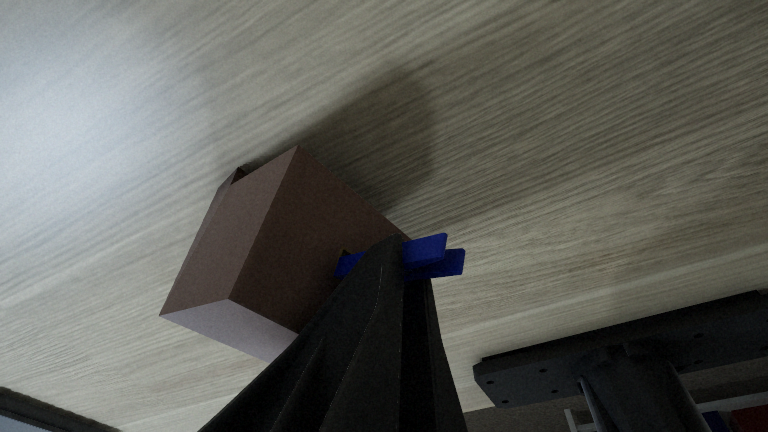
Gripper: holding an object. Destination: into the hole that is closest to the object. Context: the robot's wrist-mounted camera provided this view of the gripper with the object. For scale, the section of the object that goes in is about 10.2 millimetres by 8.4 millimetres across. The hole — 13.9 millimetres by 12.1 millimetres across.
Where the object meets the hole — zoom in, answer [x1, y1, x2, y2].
[290, 210, 460, 380]
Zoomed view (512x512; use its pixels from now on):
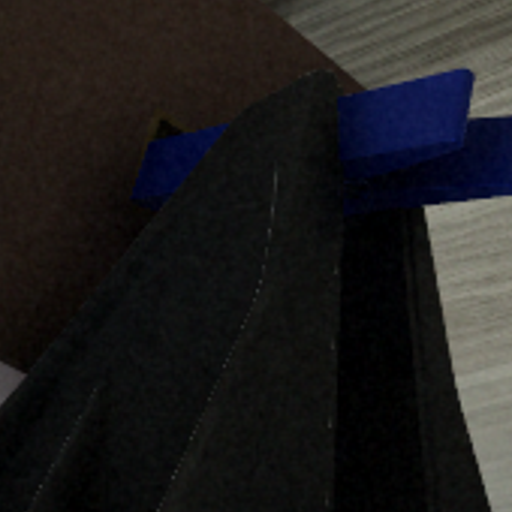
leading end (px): [165, 189]
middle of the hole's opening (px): [188, 185]
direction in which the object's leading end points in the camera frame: [-0.73, 0.21, 0.65]

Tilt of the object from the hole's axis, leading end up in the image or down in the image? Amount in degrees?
up, 2 deg

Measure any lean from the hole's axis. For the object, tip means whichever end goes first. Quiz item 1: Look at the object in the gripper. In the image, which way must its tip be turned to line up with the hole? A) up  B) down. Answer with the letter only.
B
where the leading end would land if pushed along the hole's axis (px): [148, 193]
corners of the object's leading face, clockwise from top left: [147, 140], [202, 178], [184, 237], [126, 201]

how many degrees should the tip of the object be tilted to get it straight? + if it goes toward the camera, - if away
+2°

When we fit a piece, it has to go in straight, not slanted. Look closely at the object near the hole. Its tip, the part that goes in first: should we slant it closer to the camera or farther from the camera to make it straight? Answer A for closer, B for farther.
A

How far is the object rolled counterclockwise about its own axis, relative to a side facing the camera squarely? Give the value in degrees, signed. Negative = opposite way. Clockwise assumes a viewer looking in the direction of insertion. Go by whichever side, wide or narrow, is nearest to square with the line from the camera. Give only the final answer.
-35

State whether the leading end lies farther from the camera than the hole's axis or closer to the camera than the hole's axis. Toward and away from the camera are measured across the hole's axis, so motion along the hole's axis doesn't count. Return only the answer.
closer
